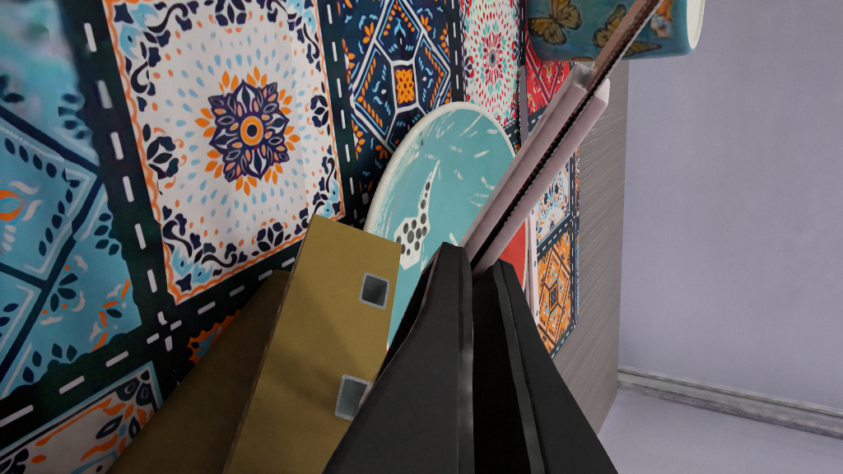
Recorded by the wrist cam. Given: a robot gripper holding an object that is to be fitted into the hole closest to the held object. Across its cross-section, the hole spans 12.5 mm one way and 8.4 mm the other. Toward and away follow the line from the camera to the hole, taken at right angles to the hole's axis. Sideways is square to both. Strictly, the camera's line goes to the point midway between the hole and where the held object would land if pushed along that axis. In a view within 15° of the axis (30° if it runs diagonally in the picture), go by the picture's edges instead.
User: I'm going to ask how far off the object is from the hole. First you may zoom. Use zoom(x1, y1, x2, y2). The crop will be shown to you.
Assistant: zoom(330, 344, 460, 474)
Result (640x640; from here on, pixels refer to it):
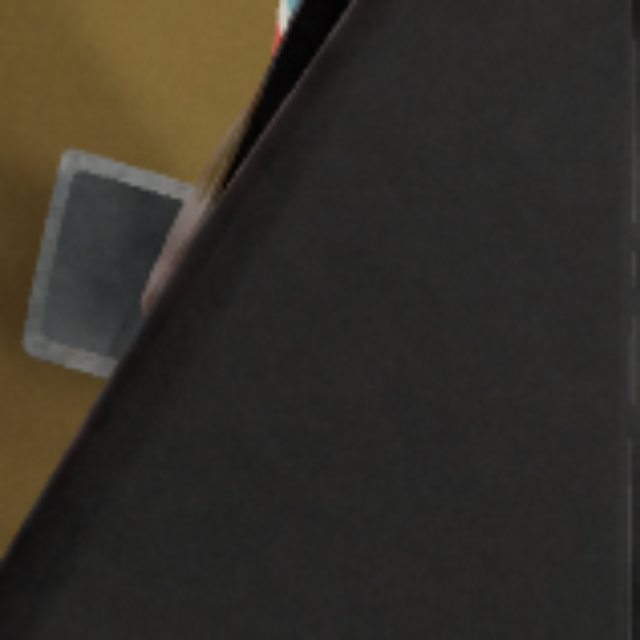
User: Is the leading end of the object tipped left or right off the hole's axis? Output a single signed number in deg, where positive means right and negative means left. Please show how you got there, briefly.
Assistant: Leading end at (211, 292)
10 mm back along its center line: (270, 204)
If it were straight, that would be at (267, 203)
The difference has a component of 4.0 px right
At about 17.29 px/mm, that's 4.0 / 17.29 = 0.2 mm
Its tail end leans asin(0.2 / 10) = 1° that way, so its leading end points left
Final answer: -1
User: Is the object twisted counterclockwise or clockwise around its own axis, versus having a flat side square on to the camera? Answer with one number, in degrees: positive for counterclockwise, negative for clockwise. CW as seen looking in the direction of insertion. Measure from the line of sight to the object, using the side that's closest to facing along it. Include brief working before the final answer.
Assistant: Across its leading end, its midline runs from (154, 262) to (267, 322)
Square to the camera, that would run from (159, 255) to (263, 329)
So it's rolled about 9° counterclockwise
Final answer: +9
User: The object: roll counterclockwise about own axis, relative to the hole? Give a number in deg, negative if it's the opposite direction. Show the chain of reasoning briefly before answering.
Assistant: Across its leading end, its midline runs from (154, 262) to (267, 322)
Matched to the hole, that would run from (151, 273) to (270, 311)
So it's rolled about 12° clockwise
Final answer: -12
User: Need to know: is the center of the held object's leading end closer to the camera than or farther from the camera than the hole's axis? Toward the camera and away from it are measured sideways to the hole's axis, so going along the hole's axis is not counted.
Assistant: closer
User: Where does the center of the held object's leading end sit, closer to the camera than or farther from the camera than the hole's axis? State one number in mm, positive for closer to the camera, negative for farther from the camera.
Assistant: +2.4
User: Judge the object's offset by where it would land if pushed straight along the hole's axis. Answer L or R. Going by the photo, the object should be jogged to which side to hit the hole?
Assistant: L
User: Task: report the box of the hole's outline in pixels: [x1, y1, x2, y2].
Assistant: [37, 167, 197, 375]
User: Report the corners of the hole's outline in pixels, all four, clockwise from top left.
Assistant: (72, 167), (197, 205), (169, 375), (37, 336)
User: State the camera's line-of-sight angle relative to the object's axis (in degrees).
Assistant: 36 degrees
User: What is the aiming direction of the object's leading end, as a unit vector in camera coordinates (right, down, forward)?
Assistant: [-0.39, 0.68, 0.62]
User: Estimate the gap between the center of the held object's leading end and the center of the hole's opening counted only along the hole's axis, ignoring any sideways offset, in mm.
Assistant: 6.1 mm
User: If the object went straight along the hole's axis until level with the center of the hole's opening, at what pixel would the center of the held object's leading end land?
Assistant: (178, 344)
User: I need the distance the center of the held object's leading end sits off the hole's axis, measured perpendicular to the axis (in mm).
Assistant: 6.0 mm
